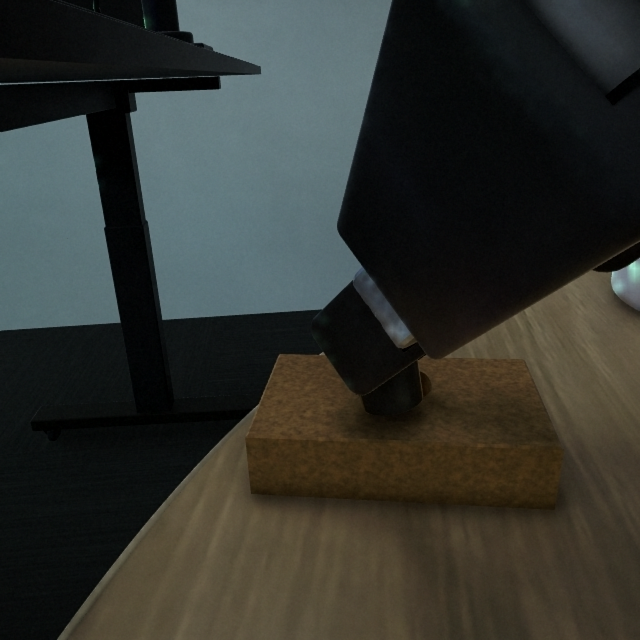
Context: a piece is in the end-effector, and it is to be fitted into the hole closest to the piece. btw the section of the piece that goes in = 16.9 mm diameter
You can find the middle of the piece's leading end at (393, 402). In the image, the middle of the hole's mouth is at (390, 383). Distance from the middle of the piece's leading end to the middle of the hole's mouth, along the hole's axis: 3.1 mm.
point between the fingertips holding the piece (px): (367, 342)
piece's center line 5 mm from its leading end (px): (389, 384)
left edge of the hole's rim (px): (349, 382)
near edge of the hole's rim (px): (390, 405)
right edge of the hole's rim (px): (432, 384)
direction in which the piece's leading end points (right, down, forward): [0.23, 0.94, 0.24]
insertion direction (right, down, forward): [0.04, 0.92, 0.40]
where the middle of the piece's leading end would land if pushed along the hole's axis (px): (392, 413)
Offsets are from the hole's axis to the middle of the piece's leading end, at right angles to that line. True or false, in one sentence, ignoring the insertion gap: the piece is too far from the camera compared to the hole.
False, it is not too far from the camera.
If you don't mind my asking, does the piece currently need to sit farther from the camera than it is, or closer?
farther
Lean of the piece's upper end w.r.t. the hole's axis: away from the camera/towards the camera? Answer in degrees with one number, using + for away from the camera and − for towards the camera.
8
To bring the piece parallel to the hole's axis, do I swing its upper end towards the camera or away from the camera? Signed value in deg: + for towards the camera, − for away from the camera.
8
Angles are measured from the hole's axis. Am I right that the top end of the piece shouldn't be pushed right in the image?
No
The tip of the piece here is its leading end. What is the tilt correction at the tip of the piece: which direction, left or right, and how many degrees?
Left, 12°
